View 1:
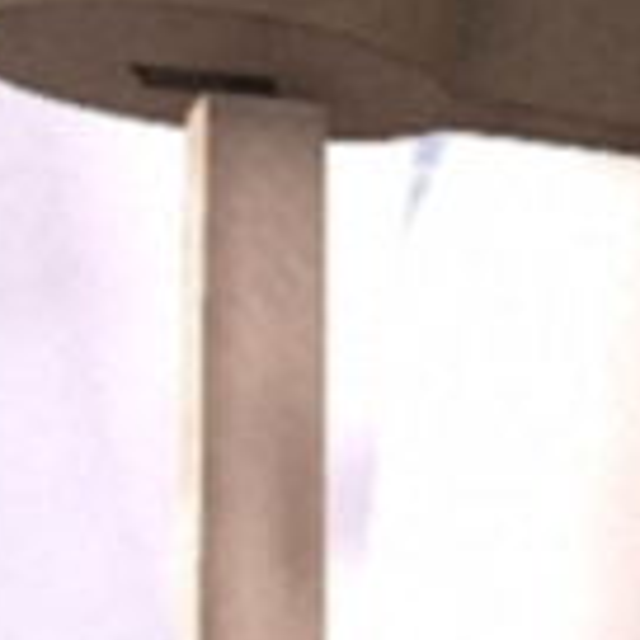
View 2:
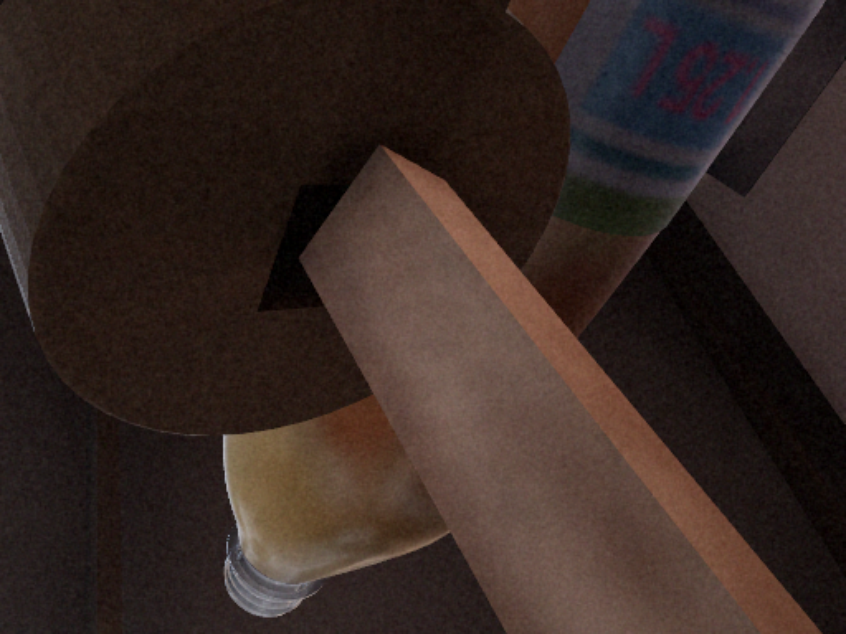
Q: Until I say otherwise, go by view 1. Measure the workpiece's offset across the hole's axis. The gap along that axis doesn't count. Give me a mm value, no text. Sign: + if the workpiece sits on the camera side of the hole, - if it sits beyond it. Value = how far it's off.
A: -2
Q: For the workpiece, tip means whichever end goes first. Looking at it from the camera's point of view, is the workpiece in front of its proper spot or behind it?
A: behind
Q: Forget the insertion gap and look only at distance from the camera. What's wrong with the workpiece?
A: Too far from the camera.
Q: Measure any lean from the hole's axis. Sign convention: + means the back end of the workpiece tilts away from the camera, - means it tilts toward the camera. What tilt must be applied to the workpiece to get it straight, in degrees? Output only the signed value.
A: +9
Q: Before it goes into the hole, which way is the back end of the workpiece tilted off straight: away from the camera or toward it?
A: The back end is tilted 9° toward the camera.
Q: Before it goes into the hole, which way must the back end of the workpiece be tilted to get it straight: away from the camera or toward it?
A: The back end must be tilted 9° away from the camera.
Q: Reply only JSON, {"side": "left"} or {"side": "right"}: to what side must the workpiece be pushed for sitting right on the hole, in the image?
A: {"side": "left"}
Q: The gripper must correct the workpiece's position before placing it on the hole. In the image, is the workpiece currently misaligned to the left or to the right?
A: To the right
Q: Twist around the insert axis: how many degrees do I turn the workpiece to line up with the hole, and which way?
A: 21°, counterclockwise
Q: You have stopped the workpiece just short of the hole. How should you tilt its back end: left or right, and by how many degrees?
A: Left, 7°
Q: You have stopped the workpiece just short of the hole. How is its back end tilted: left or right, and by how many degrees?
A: Right, 7°
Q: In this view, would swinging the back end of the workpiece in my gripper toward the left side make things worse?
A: No
